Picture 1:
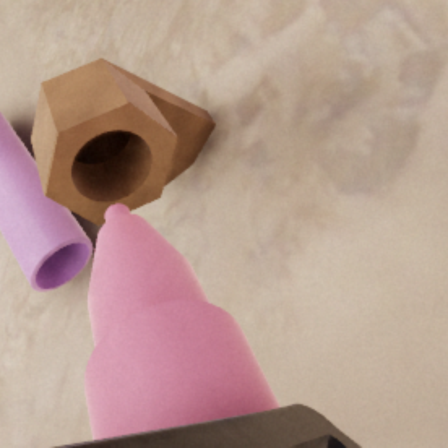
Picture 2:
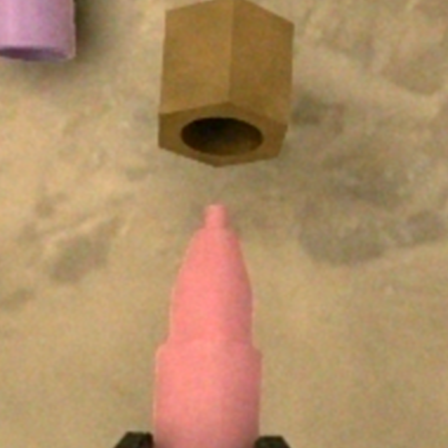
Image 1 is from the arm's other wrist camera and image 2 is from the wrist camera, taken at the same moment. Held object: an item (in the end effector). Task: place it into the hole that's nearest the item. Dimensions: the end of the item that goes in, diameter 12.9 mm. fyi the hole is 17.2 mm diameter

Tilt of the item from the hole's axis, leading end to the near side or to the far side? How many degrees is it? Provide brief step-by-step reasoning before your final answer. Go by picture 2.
If it were straight, the item would be seen about 68° from end-on
It's seen about 63° from end-on
Its tail end leans 68 - 63 = 5° to the near side, so its leading end points to the far side
Final answer: Far side, 5 deg
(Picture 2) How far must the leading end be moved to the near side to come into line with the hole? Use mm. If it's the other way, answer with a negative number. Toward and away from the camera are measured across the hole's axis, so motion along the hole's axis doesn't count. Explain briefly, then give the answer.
Picture 2: leading end at (217, 205), hole at (221, 137)
Picture 1: leading end at (116, 211), hole at (112, 167)
Let g be the gap along the axis, d the offset away from picture 2's camera, and s the offset to the right in picture 2
s ≈ -0.1 mm
In picture 2 it looks 12.7 mm out along the axis: 0.9 g + 0.45 d = 12.7
In picture 1 it looks -2.6 mm across the axis (right is positive): 0.51 d + 0.86 s = -2.6
Solving: g = 16.6 mm, d = -4.9 mm
Final answer: -4.9
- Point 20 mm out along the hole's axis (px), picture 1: (142, 234)
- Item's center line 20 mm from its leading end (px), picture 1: (144, 298)
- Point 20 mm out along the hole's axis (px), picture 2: (216, 229)
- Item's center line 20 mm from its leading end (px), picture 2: (212, 300)
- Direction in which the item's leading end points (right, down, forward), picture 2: [0.04, -0.97, 0.24]
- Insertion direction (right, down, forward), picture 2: [0.05, -0.99, 0.15]
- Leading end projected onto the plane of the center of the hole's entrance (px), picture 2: (221, 126)
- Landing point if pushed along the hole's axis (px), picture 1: (94, 157)
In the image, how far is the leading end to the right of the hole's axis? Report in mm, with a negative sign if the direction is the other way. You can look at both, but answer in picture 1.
-2.6
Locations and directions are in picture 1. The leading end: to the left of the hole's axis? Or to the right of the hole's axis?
Left
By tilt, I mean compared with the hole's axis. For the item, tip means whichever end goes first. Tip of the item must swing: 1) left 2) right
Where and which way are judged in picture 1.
1
